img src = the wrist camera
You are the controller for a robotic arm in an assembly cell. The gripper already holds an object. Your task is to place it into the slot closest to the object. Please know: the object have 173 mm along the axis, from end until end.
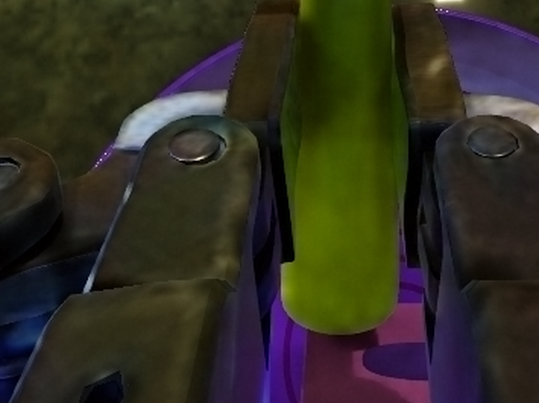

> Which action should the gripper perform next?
Swing the object's back end 20.2° further from the camera, pivoting on its leading end. Shift the object 17.7 mm to the right and 2.4 mm nearer to the camera. Then push it straight in.
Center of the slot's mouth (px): x=425, y=360
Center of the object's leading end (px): x=339, y=327
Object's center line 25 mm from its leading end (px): x=341, y=242
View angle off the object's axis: 35.1°
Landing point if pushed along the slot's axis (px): x=339, y=346
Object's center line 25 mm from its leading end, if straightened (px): x=342, y=213
